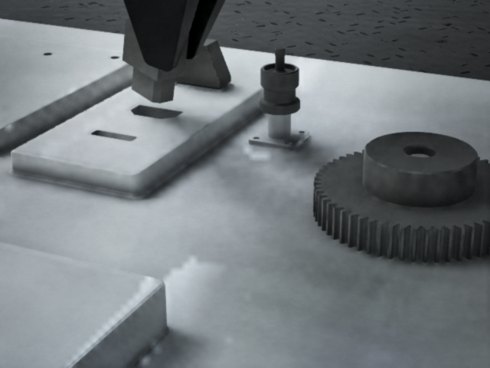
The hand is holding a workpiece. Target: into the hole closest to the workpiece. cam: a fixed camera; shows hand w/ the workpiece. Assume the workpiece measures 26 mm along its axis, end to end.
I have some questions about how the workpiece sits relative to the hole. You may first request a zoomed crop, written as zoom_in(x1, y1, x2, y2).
zoom_in(100, 50, 220, 170)
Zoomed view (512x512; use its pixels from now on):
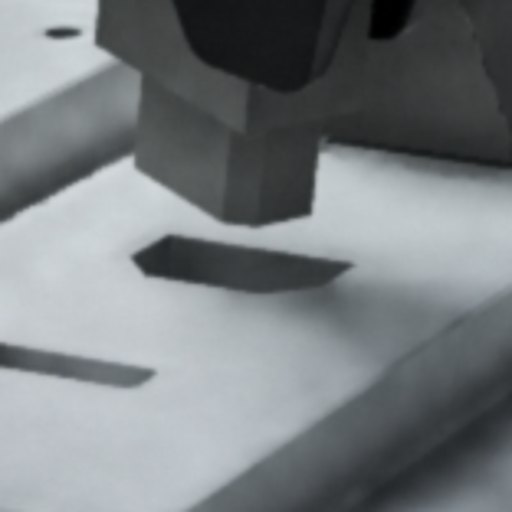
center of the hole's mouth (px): [233, 265]
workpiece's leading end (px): [215, 186]
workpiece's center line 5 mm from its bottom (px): [220, 133]
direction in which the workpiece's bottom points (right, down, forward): [-0.13, 0.87, 0.47]
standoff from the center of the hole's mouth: 7 mm
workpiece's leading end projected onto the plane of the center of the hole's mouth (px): [218, 261]
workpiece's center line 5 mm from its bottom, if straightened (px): [213, 130]
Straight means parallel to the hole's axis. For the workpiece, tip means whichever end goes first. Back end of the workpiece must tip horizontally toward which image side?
Left
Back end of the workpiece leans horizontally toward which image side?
Right
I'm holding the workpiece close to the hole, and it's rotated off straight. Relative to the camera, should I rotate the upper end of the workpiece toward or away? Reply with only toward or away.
away
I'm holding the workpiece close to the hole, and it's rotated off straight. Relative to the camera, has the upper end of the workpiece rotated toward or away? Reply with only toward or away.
toward
